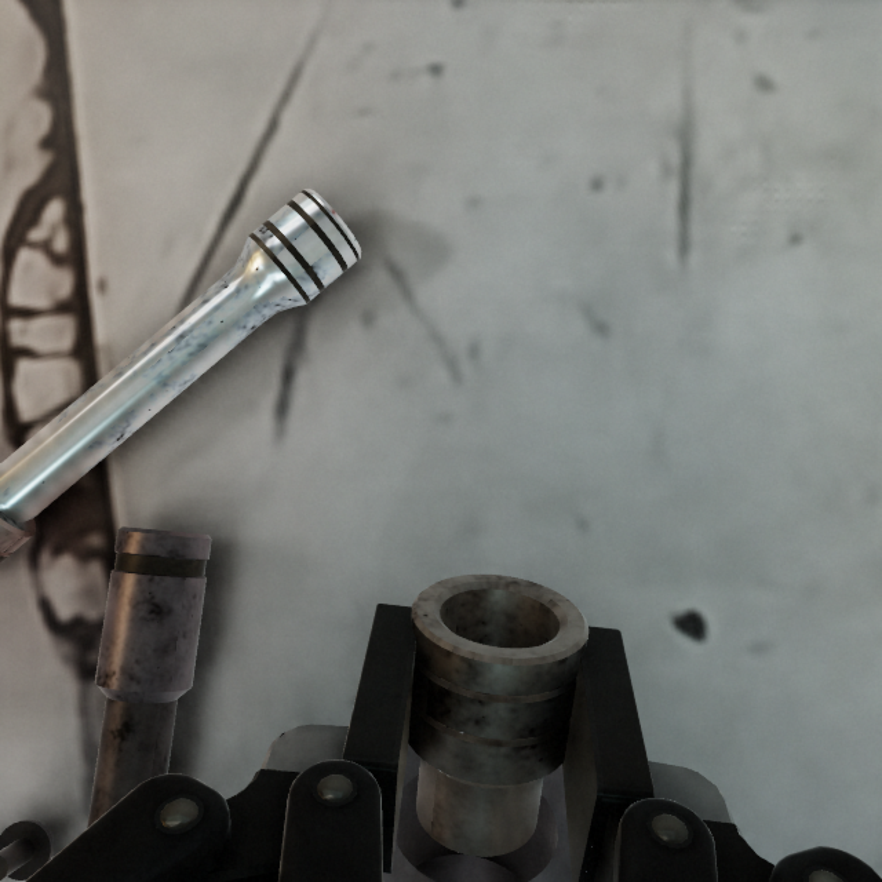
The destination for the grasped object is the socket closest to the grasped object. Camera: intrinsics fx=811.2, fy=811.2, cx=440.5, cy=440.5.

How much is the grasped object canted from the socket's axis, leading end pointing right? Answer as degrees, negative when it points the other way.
-1

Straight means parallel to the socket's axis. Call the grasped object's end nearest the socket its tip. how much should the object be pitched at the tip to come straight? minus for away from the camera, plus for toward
-3°

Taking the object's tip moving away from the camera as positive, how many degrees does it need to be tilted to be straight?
3°

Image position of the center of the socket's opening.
(474, 821)

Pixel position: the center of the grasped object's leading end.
(476, 812)

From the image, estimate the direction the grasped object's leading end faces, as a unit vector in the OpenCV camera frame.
[-0.09, 0.95, 0.29]

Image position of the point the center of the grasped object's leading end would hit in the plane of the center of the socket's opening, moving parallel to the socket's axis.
(475, 822)

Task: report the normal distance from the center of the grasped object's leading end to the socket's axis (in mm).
0
